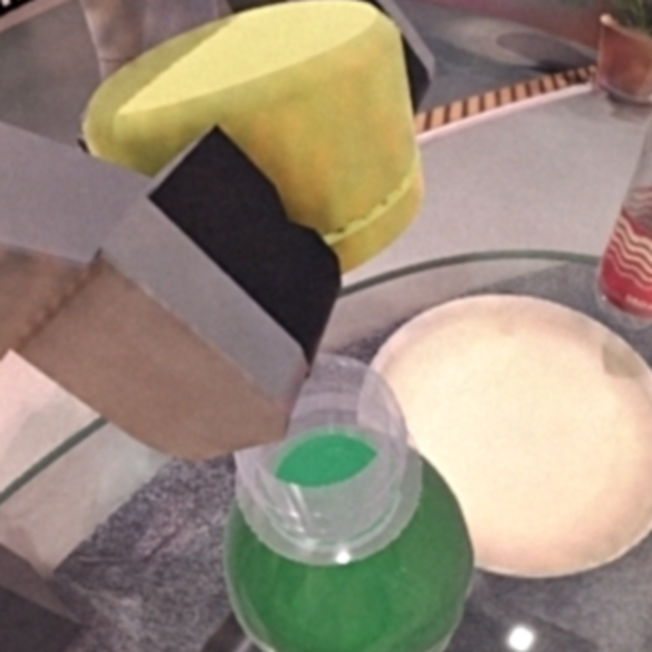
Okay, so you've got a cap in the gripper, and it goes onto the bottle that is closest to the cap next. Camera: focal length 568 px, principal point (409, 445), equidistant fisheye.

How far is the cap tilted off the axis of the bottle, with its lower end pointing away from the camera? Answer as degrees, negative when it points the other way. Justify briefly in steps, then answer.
If it were straight, the cap would be seen about 54° from end-on
It's seen about 59° from end-on
Its top leans 59 - 54 = 5° farther from the camera, so its lower end points closer to the camera
Answer: -5
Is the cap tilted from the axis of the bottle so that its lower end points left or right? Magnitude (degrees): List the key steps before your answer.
Lower end at (280, 206)
10 mm back along its center line: (255, 127)
If it were straight, that would be at (267, 127)
The difference has a component of 12.7 px left
At about 10.26 px/mm, that's 12.7 / 10.26 = 1.2 mm
Its top leans asin(1.2 / 10) = 7° that way, so its lower end points right
Answer: right, 7°
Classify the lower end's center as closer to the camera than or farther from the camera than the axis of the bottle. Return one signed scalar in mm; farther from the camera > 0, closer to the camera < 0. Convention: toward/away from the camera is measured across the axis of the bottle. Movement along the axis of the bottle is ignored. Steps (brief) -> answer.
Lower end at (280, 206), bottle at (316, 420)
Gap along the axis ≈ 33.8 mm
Pushed straight on, it lands at (313, 384)
Its miss has a component of 36.1 px farther from the camera
Scale that way ≈ 5.49 px/mm
Offset = 36.1 / 5.49 = 6.6 mm
Answer: 6.6
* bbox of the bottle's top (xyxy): [232, 352, 401, 498]
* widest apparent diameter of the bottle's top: 170 px
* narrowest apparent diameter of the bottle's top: 144 px
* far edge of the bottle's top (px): (302, 353)
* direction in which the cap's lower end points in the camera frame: [0.12, 0.53, 0.84]
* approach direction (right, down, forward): [-0.03, 0.48, 0.87]
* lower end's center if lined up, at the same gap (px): (280, 244)
